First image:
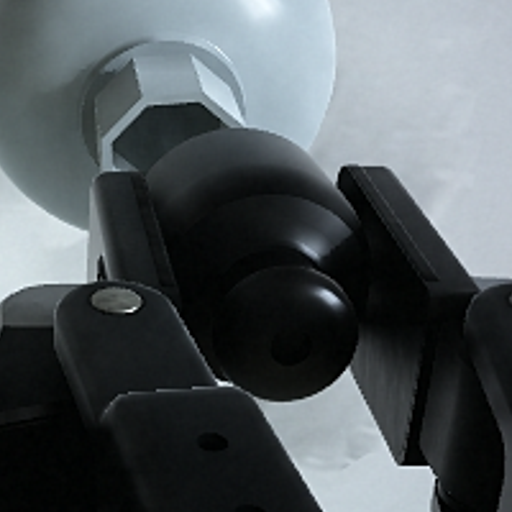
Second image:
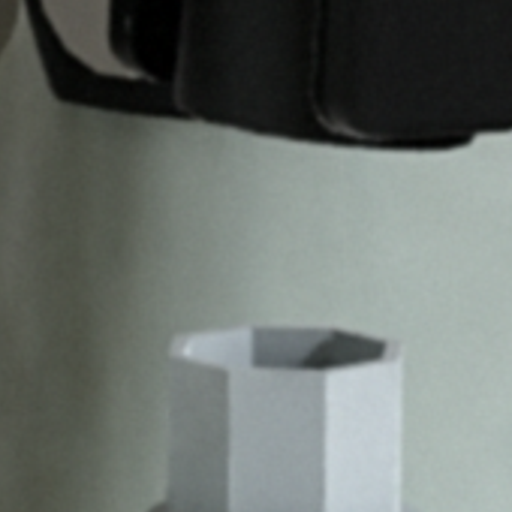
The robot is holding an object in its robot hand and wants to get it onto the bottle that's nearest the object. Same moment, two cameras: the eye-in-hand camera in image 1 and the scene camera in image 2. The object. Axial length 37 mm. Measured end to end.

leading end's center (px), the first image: [229, 224]
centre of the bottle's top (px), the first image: [174, 161]
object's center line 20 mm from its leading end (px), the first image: [259, 285]
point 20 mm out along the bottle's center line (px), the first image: [191, 224]
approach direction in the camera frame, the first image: [0.02, -0.48, 0.87]
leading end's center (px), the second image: [324, 127]
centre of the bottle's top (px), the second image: [285, 348]
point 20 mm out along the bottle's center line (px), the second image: [287, 132]
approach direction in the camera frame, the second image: [-0.02, 0.96, 0.27]
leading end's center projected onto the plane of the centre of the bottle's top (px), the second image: [321, 356]
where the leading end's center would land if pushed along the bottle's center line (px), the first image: [207, 158]
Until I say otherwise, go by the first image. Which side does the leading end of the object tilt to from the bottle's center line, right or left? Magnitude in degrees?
3° left
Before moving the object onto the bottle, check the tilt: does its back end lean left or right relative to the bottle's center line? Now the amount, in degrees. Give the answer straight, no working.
3° right
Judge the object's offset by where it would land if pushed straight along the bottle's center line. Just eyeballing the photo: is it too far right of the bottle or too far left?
It's too far right.
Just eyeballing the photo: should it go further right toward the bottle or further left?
It should go further left.
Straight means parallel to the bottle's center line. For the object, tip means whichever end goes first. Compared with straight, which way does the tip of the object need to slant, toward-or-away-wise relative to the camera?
Toward the camera
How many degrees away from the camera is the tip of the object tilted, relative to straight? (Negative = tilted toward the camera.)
6°
